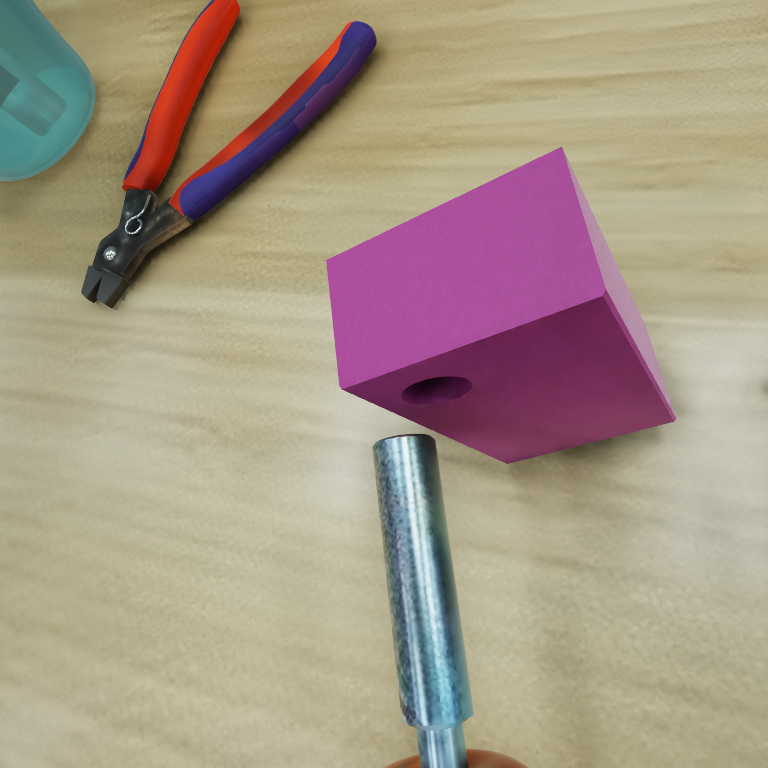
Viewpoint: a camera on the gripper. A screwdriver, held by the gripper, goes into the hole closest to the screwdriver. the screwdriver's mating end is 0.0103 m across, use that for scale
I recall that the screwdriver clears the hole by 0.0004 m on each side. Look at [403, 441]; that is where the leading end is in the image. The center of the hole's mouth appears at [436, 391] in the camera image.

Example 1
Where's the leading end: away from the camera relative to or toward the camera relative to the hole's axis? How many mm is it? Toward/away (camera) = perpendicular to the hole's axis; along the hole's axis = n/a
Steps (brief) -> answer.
Leading end at [403, 441], hole at [436, 391]
Gap along the axis ≈ 5.3 mm
Pushed straight in, it lands at [398, 410]
Its miss has a component of 13.7 px away from the camera
Scale that way ≈ 2.15 px/mm
Offset = 13.7 / 2.15 = 6.4 mm
Final answer: away, 6.4 mm
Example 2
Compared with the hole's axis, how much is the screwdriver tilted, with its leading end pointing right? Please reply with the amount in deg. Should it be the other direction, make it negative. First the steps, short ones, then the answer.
Leading end at [403, 441]
30 mm back along its center line: [428, 640]
If it were straight, that would be at [431, 640]
The difference has a component of 4.0 px left
At about 6.89 px/mm, that's 4.0 / 6.89 = 0.6 mm
Its back end leans asin(0.6 / 30) = 1° that way, so its leading end points right
Final answer: +1
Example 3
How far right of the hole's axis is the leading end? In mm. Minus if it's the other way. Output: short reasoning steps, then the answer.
Leading end at [403, 441], hole at [436, 391]
Gap along the axis ≈ 5.3 mm
Pushed straight in, it lands at [398, 410]
Its miss has a component of 40.4 px left
Scale that way ≈ 6.24 px/mm
Offset = 40.4 / 6.24 = 6.5 mm
Final answer: -6.5
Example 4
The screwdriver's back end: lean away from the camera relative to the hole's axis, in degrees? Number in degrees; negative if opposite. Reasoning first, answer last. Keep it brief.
If it were straight, the screwdriver would be seen about 73° from end-on
It's seen about 77° from end-on
Its back end leans 77 - 73 = 4° away from the camera, so its leading end points toward the camera
Final answer: +4
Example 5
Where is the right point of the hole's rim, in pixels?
[472, 385]
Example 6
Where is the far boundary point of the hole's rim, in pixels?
[437, 403]
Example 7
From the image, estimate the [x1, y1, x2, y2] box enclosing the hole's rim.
[401, 376, 472, 404]
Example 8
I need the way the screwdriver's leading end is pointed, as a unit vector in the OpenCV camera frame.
[-0.11, -0.94, 0.31]
